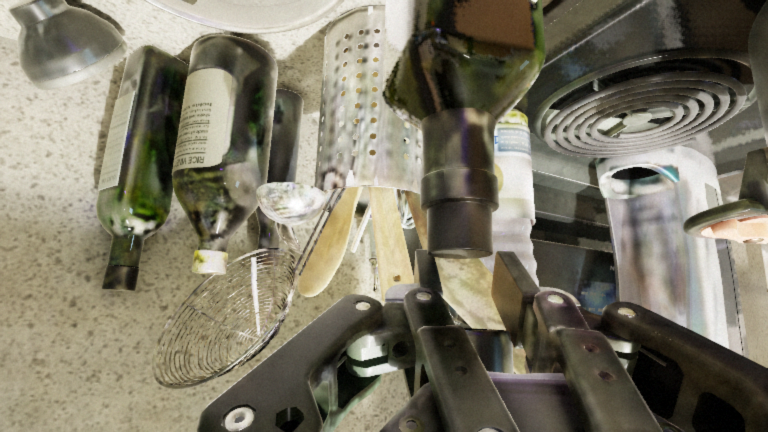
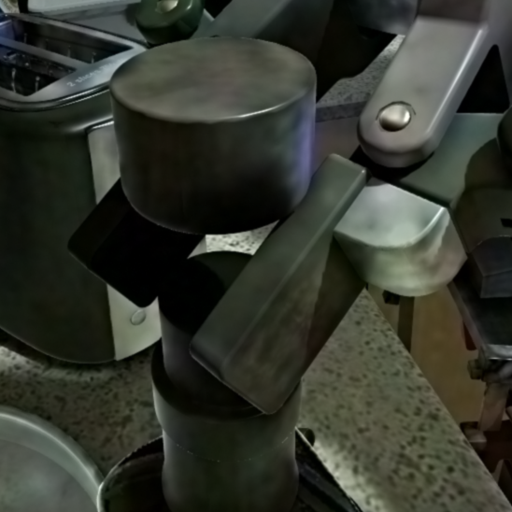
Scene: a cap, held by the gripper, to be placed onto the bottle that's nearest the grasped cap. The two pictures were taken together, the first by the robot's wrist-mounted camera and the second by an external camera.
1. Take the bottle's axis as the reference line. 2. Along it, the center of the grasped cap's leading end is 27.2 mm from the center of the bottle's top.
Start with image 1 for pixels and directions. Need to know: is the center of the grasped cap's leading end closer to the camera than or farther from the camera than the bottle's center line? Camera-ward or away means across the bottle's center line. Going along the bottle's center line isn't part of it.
farther

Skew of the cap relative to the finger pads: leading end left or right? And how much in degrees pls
Can't tell exactly from this view: somewhere between 14° left and 14° right. I'd look again from closer, or from another side.

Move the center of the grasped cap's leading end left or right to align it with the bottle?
left

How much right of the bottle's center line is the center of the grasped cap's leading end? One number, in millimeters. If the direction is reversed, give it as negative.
3.0
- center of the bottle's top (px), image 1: [459, 254]
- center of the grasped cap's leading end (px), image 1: [469, 329]
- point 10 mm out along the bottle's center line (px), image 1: [460, 281]
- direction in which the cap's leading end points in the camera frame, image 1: [0.03, -0.97, 0.24]
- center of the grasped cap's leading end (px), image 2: [216, 181]
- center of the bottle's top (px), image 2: [223, 289]
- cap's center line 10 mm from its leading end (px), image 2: [214, 126]
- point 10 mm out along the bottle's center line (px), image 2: [221, 246]
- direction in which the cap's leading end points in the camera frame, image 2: [0.07, 0.87, 0.49]
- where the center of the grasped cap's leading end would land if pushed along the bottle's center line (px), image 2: [221, 310]
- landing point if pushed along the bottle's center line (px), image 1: [467, 256]
